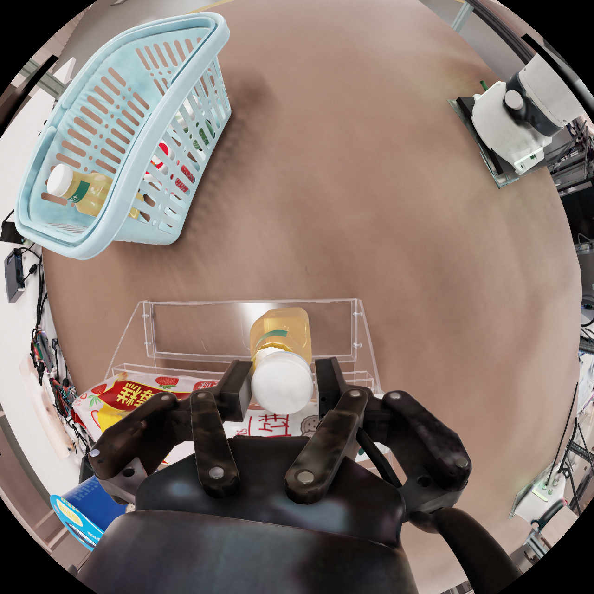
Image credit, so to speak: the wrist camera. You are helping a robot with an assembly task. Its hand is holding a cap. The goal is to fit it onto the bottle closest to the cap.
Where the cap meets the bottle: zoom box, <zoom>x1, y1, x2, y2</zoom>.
<zoom>230, 320, 360, 450</zoom>
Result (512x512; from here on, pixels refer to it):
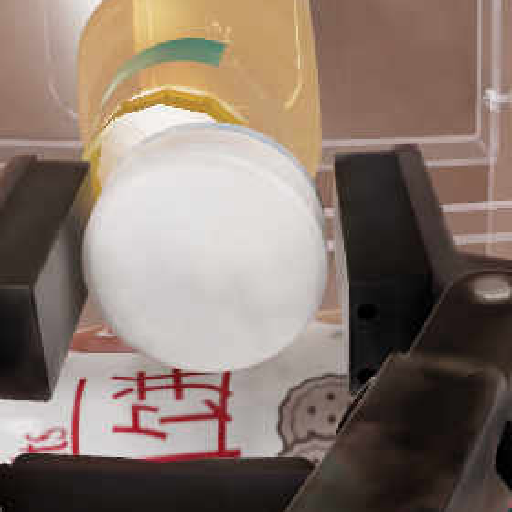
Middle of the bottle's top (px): [167, 194]
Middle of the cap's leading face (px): [210, 229]

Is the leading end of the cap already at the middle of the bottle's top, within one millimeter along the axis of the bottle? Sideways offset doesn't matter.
No
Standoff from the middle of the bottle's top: 8.4 mm
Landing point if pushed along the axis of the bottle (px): [214, 212]
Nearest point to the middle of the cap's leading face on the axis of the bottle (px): [161, 210]

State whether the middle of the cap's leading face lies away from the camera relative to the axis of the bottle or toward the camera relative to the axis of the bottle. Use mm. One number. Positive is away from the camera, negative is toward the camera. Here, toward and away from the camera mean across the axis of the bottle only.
+1.1

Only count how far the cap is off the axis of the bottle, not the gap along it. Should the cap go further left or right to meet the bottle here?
left

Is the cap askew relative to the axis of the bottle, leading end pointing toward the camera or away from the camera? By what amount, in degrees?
1° toward
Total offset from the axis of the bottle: 8.9 mm
